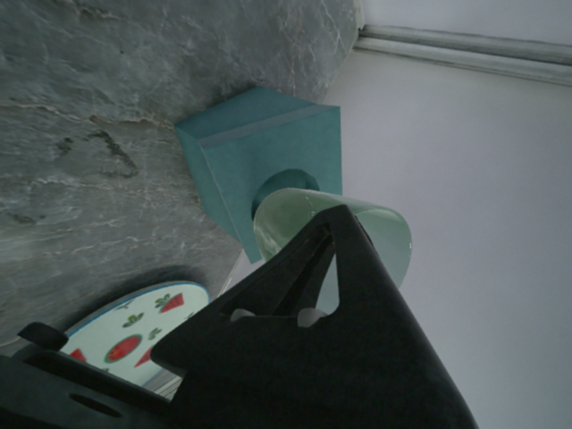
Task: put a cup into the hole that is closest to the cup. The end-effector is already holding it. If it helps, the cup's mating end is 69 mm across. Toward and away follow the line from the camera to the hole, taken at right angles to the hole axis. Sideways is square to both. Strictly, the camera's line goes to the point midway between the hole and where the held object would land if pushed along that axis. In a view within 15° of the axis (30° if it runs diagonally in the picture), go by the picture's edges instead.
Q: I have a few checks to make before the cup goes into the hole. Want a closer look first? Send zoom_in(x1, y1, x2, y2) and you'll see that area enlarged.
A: zoom_in(210, 140, 390, 320)
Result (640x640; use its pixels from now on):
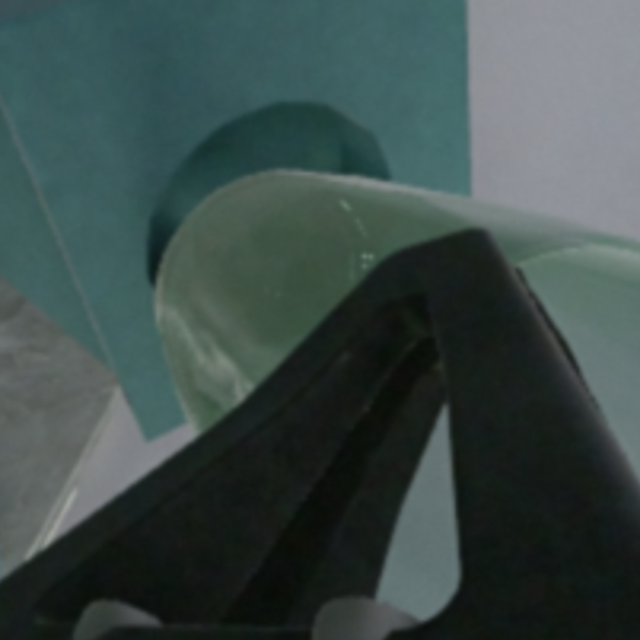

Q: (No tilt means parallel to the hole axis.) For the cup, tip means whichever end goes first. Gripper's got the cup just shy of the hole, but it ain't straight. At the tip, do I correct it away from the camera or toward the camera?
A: Toward

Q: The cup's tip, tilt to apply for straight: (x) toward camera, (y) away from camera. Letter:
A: x
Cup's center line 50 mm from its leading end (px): (373, 373)
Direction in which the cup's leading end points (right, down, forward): [-0.42, -0.33, 0.84]
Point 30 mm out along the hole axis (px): (336, 291)

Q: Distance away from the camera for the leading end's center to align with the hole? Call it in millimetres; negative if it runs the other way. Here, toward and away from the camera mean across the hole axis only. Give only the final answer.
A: -4

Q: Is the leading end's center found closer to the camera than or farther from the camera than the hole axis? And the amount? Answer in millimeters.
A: Farther, 4 mm
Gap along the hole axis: 7 mm
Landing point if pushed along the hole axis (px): (255, 271)
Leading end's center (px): (267, 284)
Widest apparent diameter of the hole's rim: 274 px
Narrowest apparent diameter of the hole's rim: 214 px

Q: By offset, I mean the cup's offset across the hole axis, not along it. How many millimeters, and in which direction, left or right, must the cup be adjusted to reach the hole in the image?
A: 11 mm, right

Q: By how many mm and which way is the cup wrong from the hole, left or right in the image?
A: 11 mm left
